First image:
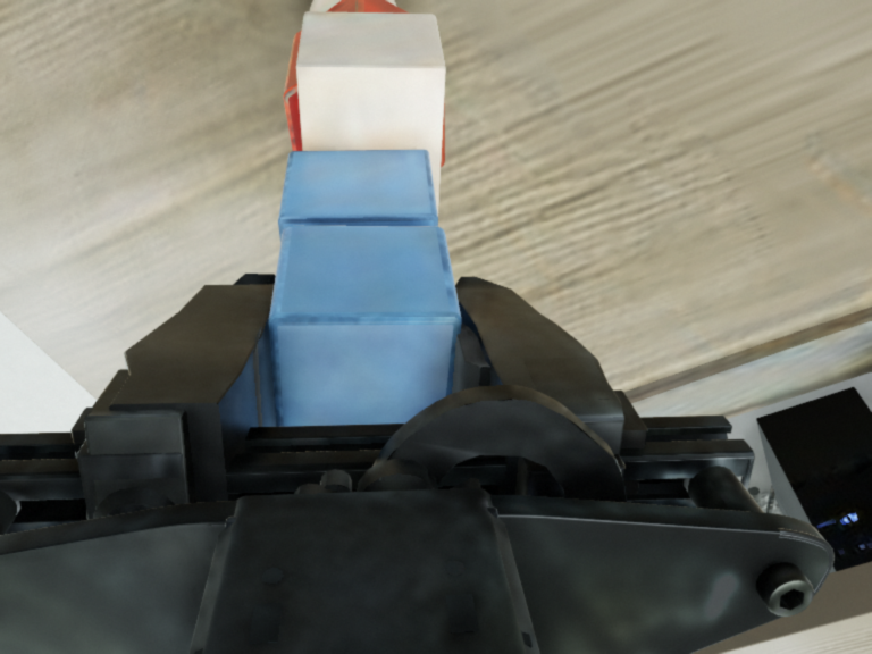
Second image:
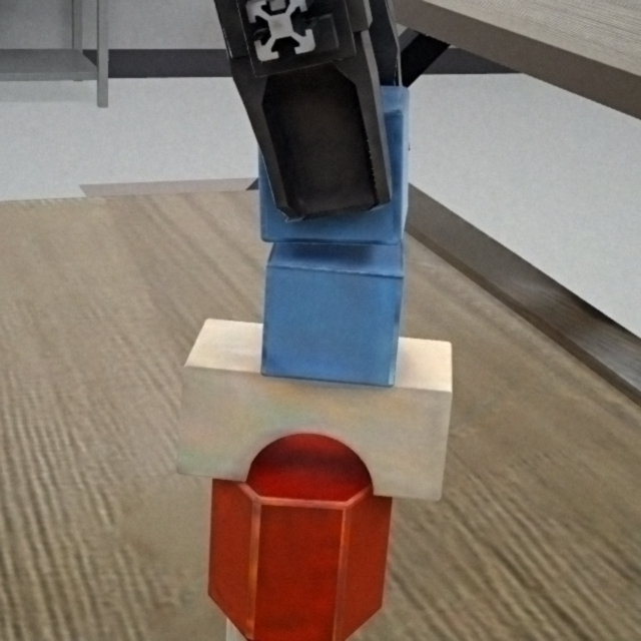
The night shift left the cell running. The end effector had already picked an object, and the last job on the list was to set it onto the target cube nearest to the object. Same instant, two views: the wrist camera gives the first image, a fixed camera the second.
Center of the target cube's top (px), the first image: [361, 282]
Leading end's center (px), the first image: [363, 294]
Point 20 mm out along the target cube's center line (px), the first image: [360, 351]
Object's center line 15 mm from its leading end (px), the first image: [364, 342]
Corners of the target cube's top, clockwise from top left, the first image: [275, 218], [439, 215], [435, 338], [291, 342]
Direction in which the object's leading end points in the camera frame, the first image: [-0.08, -0.59, 0.80]
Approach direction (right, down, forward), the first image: [-0.07, -0.65, 0.76]
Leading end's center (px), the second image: [336, 226]
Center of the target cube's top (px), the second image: [338, 247]
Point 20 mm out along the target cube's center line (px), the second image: [344, 161]
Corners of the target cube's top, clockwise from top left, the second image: [278, 222], [406, 233], [404, 275], [264, 263]
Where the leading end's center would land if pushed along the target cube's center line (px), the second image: [334, 246]
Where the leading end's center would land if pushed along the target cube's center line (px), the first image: [363, 279]
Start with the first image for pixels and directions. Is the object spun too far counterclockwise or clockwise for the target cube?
Clockwise
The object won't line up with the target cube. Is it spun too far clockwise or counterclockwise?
It's spun 3° too far clockwise.
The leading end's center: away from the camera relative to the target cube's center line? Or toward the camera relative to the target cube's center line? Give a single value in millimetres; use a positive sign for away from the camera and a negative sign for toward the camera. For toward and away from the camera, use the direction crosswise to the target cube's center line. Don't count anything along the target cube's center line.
-0.9
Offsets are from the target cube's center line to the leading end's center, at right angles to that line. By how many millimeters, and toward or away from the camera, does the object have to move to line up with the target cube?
0.9 mm away from the camera.
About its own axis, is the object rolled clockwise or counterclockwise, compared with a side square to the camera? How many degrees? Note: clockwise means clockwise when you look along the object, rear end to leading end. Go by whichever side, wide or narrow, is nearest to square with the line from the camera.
Clockwise, 1°
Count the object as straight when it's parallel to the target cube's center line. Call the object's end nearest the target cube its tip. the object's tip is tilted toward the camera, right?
no
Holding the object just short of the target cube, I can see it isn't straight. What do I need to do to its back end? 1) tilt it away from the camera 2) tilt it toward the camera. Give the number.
1
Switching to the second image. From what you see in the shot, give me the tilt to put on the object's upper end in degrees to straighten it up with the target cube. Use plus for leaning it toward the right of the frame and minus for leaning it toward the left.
4°
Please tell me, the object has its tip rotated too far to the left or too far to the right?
Too far to the right.
